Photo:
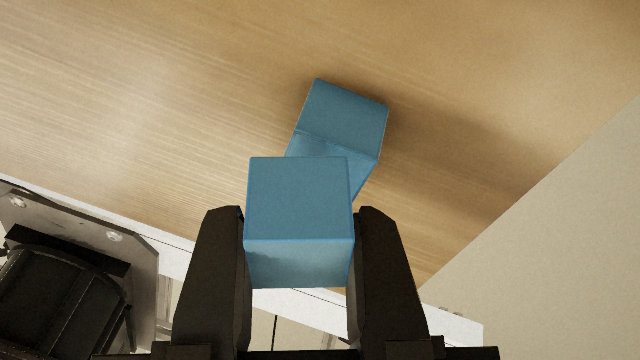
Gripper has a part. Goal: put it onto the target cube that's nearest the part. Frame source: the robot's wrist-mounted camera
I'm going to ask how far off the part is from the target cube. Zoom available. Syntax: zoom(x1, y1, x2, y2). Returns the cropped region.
zoom(160, 30, 450, 320)
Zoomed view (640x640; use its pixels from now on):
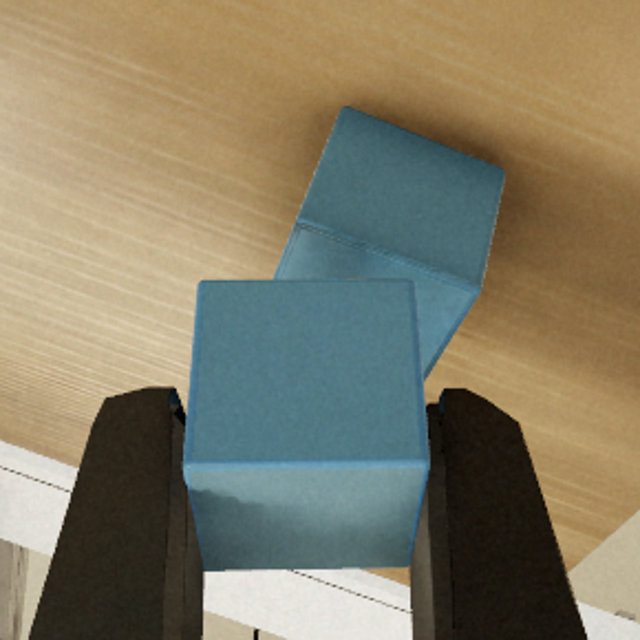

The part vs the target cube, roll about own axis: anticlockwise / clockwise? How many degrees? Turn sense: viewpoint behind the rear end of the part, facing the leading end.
Anticlockwise, 15°

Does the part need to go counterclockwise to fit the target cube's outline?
No

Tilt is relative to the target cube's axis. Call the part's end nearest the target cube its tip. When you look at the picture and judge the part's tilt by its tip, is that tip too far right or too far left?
The tip is too far left.

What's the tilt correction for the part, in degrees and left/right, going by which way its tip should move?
15° right

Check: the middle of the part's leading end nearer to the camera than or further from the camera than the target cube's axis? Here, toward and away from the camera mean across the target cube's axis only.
Nearer

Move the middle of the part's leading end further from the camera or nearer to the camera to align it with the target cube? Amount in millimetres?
Further, 8.2 mm

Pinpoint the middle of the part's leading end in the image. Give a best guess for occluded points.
[307, 341]

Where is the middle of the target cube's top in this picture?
[358, 316]

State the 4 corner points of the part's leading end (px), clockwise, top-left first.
[196, 276], [416, 276], [401, 396], [212, 397]

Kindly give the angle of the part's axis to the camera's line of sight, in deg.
52°

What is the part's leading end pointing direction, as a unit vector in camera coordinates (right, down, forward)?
[-0.03, -0.79, 0.62]

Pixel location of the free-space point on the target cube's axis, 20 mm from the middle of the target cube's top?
[328, 417]

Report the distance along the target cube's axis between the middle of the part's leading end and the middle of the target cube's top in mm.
14.2 mm

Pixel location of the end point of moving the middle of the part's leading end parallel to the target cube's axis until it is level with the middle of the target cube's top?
[330, 270]

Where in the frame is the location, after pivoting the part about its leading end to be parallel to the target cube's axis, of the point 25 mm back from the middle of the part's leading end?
[257, 489]

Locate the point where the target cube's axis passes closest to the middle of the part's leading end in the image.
[337, 386]
